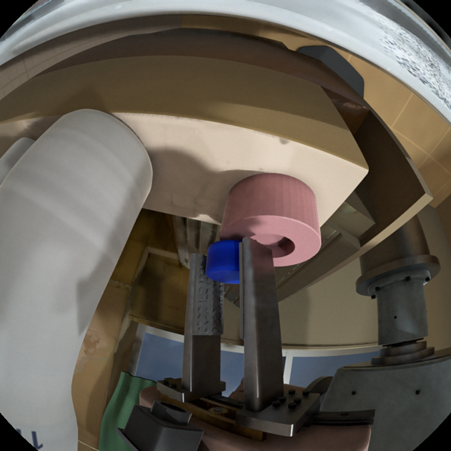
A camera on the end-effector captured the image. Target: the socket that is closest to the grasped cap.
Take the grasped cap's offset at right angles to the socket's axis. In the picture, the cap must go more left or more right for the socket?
More right

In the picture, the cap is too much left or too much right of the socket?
Too much left

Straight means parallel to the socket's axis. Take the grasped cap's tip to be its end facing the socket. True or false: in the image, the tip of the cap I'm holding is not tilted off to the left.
False

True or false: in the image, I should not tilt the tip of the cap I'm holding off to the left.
True
